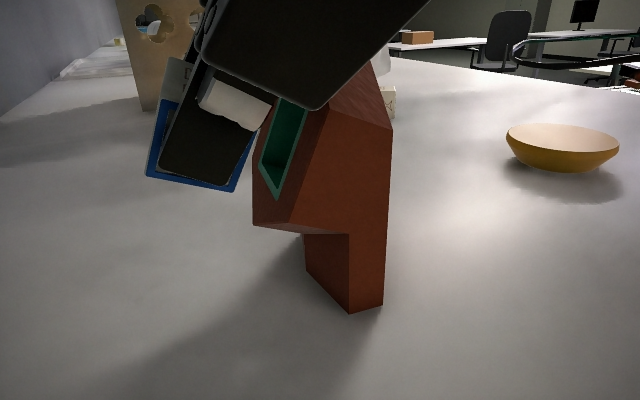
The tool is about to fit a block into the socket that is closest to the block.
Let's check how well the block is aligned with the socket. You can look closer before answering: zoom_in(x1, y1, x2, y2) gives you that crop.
zoom_in(110, 30, 360, 280)
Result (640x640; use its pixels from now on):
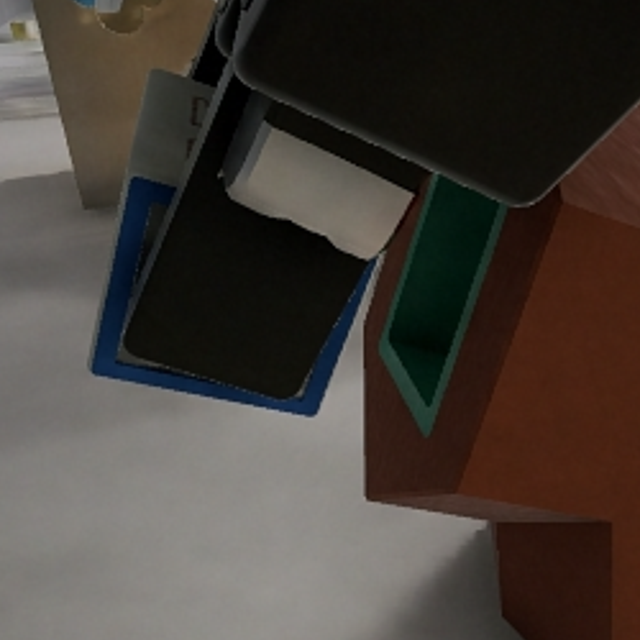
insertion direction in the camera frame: [0.88, 0.19, 0.43]

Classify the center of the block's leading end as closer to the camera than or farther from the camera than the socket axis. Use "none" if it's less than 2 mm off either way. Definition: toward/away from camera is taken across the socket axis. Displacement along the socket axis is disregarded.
none
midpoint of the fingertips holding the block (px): [209, 288]
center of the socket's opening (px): [436, 277]

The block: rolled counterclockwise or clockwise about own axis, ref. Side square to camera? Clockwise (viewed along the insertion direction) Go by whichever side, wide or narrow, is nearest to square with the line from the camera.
clockwise
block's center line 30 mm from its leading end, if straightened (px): [119, 215]

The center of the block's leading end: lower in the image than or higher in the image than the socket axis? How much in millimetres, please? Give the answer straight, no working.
lower, 3.4 mm
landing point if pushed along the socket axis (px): [433, 300]

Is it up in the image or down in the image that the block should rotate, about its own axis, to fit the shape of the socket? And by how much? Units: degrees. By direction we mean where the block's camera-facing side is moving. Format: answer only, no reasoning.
up, 17.8°

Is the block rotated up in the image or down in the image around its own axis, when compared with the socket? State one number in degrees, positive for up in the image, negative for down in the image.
-17.8
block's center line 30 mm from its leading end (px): [119, 216]
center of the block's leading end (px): [344, 276]
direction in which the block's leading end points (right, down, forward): [0.89, 0.18, 0.43]
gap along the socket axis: 13.7 mm

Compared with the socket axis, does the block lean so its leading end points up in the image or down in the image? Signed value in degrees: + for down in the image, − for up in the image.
-0.5
